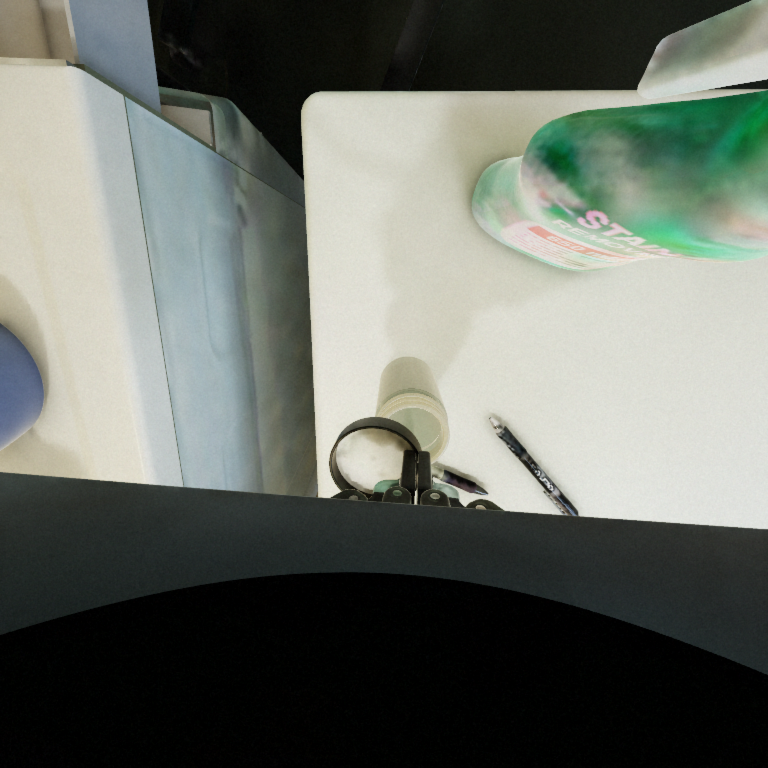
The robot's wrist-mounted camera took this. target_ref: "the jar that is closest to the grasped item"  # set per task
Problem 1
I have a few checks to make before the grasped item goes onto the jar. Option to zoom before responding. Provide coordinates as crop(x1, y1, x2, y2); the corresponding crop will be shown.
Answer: crop(200, 310, 440, 550)
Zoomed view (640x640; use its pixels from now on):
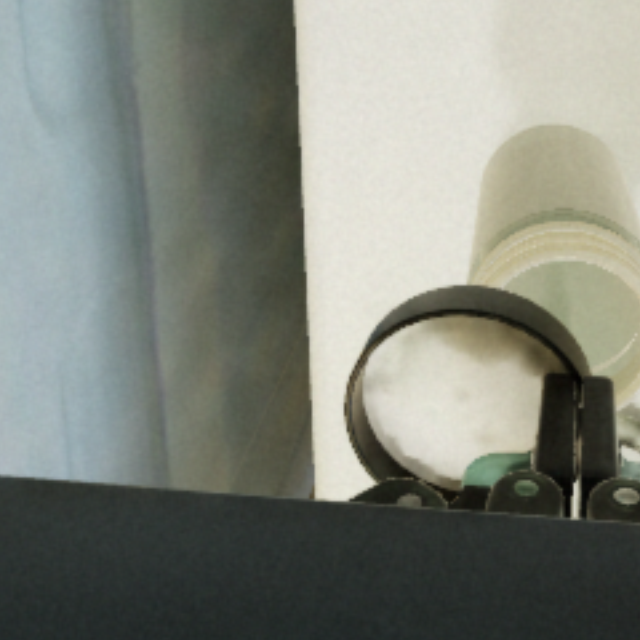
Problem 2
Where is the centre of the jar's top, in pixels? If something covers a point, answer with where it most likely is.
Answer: (566, 340)
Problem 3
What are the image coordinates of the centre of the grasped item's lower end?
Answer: (475, 390)
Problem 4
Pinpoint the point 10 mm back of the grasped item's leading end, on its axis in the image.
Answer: (469, 414)
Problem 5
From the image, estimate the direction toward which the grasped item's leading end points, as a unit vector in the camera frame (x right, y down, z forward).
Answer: [0.11, -0.31, 0.94]
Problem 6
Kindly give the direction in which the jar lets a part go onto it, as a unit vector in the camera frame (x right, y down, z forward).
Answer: [0.02, -0.31, 0.95]
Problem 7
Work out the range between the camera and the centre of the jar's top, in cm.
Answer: 21.9 cm
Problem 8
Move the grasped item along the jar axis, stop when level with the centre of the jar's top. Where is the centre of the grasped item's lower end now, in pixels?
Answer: (476, 373)
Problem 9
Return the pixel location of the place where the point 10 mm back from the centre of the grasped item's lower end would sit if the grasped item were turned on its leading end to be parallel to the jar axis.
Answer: (473, 414)
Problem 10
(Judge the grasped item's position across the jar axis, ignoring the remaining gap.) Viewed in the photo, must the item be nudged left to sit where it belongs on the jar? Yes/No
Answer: No
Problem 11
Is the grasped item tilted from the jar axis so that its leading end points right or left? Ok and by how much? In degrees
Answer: Right, 5°
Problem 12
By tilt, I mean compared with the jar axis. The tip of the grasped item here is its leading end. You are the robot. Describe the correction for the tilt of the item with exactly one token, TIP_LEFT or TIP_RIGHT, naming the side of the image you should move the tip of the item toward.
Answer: TIP_LEFT
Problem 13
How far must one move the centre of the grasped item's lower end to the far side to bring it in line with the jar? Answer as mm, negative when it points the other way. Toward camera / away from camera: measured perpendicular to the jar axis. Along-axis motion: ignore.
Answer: -8
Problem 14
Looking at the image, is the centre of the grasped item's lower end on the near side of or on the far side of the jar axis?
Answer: Far side
